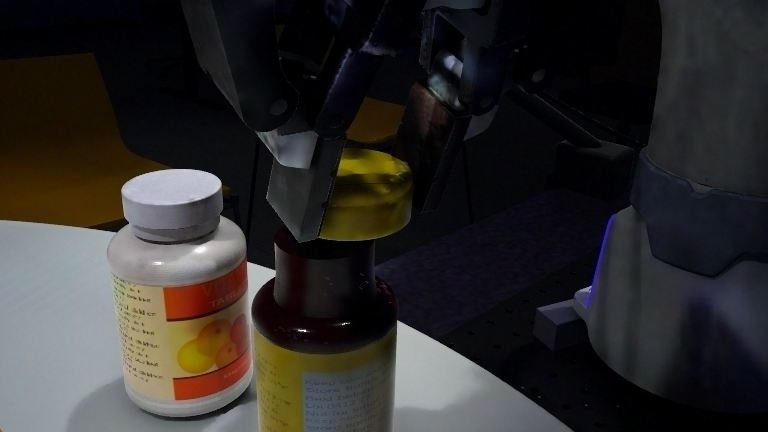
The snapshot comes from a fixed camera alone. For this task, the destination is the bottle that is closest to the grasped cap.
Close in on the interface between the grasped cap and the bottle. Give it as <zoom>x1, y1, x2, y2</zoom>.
<zoom>160, 90, 460, 390</zoom>
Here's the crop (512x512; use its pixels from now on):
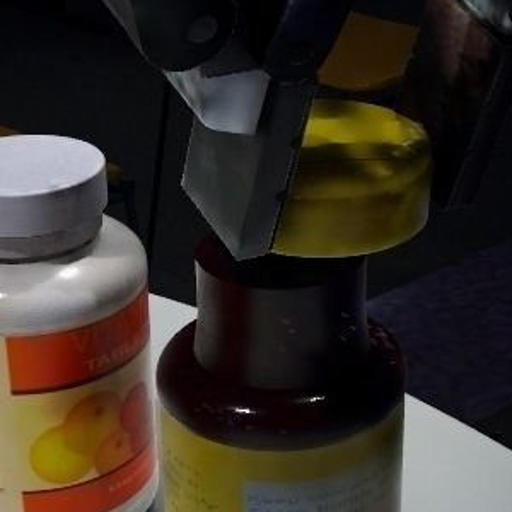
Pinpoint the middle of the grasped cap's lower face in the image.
[320, 209]
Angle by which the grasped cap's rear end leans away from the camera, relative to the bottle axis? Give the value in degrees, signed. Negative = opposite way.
-1
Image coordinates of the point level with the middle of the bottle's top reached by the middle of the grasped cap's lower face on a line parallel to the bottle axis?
[320, 261]
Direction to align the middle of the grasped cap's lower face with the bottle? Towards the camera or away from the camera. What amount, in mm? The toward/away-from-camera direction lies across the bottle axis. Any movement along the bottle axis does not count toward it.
Away, 4.9 mm
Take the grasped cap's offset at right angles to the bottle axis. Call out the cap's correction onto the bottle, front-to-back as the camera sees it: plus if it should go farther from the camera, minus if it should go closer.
+4.9 mm
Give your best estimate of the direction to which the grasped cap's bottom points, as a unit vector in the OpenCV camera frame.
[-0.03, 0.91, 0.42]
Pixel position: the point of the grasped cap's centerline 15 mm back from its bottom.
[321, 133]
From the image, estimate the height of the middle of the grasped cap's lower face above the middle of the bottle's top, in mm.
10.8 mm
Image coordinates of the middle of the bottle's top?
[281, 250]
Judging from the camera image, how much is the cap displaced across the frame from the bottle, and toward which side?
7.4 mm toward the right
